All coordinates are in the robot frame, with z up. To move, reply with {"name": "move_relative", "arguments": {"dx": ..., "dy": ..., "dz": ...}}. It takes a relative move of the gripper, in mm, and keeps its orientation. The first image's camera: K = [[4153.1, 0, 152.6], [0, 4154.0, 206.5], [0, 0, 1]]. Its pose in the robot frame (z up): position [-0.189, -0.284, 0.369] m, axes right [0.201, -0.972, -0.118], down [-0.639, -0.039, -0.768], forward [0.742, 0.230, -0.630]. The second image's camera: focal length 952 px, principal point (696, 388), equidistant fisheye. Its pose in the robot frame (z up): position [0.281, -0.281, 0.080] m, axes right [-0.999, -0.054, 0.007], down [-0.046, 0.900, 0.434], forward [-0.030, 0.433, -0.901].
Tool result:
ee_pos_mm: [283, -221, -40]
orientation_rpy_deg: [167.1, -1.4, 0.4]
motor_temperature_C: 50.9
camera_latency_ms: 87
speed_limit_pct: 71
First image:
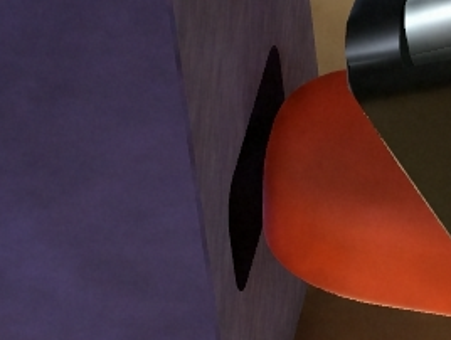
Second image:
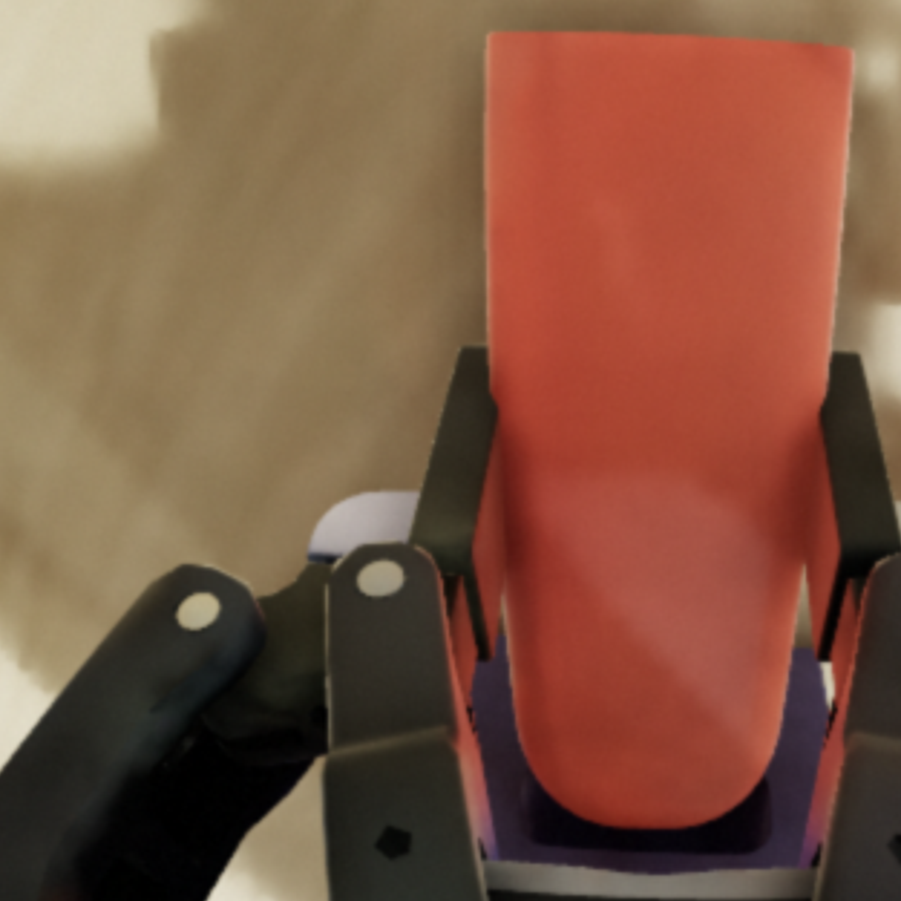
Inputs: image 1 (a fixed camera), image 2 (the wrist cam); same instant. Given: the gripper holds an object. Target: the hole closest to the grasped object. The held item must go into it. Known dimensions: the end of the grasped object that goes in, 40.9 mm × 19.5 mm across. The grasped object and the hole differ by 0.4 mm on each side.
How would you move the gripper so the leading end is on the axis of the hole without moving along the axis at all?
{"name": "move_relative", "arguments": {"dx": 0, "dy": 0, "dz": 0}}
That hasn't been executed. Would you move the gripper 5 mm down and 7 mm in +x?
{"name": "move_relative", "arguments": {"dx": 7, "dy": 0, "dz": -5}}
